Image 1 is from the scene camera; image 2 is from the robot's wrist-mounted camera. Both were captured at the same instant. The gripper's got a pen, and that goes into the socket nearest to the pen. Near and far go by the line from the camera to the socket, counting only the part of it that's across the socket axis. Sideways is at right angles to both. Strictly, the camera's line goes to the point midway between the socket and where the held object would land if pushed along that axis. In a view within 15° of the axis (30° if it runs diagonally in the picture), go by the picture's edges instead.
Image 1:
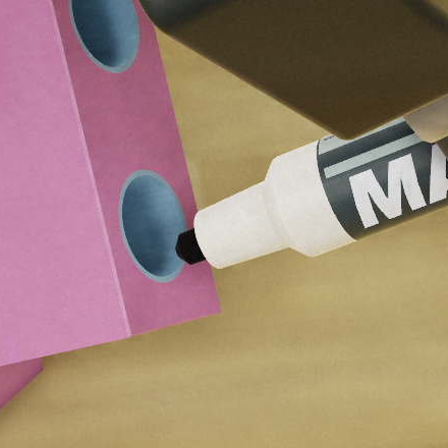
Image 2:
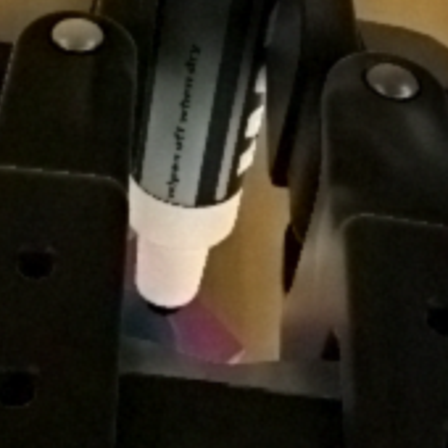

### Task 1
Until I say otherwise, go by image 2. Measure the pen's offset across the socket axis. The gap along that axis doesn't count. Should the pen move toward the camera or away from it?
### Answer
toward

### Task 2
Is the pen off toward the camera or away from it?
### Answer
away

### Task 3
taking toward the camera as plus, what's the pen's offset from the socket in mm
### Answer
-4.6 mm

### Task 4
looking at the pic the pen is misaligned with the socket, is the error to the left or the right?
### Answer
to the right

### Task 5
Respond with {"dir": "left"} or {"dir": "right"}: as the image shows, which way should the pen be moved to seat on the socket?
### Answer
{"dir": "left"}

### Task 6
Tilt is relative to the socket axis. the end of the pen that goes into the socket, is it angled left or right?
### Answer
right

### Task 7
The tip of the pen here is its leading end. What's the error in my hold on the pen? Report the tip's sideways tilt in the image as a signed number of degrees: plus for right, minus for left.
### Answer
14°

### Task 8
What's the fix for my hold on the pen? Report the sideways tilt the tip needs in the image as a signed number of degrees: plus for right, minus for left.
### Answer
-14°
